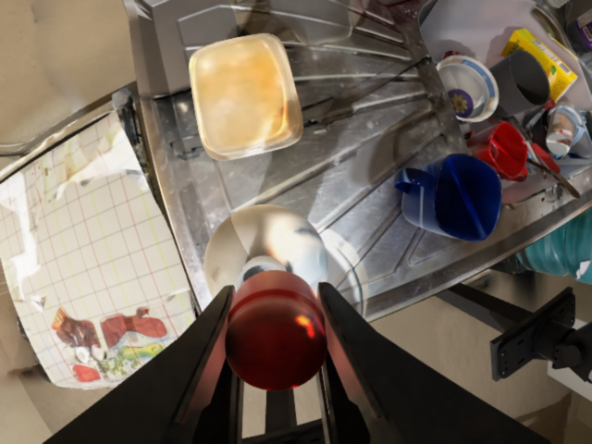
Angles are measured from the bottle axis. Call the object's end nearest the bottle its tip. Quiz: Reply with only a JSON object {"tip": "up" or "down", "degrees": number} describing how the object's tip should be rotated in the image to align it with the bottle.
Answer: {"tip": "down", "degrees": 3}
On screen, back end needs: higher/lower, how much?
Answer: Higher, 3°
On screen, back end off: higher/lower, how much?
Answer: Lower, 3°
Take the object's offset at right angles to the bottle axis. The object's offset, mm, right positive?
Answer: 5 mm
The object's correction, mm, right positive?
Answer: -5 mm
